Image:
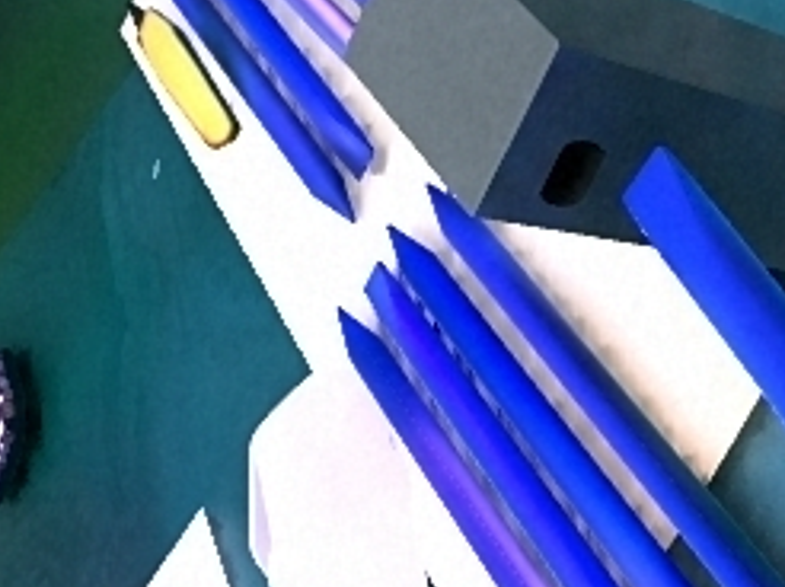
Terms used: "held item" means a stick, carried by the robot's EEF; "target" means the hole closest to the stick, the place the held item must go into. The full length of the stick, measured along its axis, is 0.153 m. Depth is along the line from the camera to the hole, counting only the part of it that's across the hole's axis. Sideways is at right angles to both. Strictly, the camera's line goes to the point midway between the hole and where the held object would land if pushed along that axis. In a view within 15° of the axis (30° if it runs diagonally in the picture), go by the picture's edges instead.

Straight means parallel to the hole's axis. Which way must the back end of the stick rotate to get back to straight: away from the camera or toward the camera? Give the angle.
Toward the camera, 5°

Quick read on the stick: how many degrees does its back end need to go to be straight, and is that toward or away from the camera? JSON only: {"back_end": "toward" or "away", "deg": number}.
{"back_end": "toward", "deg": 5}

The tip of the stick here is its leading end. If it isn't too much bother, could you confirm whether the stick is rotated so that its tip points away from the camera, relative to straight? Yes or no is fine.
No

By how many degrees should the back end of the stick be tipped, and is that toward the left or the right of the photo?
5°, toward the right.

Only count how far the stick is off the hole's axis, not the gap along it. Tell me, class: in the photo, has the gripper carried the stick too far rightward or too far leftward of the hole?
It has carried it too far rightward.
